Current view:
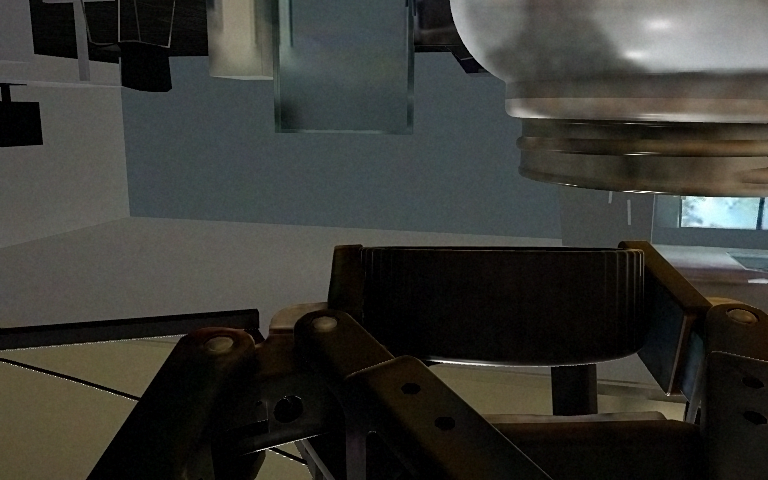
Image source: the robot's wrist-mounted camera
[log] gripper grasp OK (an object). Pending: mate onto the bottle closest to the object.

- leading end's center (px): (496,247)
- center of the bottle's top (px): (655,179)
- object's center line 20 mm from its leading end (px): (495,328)
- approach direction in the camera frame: [0.02, -0.98, -0.20]
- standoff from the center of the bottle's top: 19 mm
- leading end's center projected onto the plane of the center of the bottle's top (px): (500,169)
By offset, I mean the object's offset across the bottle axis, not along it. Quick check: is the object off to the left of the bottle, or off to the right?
It's off to the left.
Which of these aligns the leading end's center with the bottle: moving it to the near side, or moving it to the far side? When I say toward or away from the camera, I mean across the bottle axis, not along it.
near side
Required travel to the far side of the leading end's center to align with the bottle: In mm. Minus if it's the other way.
-8
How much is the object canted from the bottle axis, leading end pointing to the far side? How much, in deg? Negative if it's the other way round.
10
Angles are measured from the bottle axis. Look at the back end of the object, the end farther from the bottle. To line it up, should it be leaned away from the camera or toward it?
Away
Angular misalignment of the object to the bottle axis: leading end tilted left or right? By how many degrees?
4° left
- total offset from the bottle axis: 35 mm
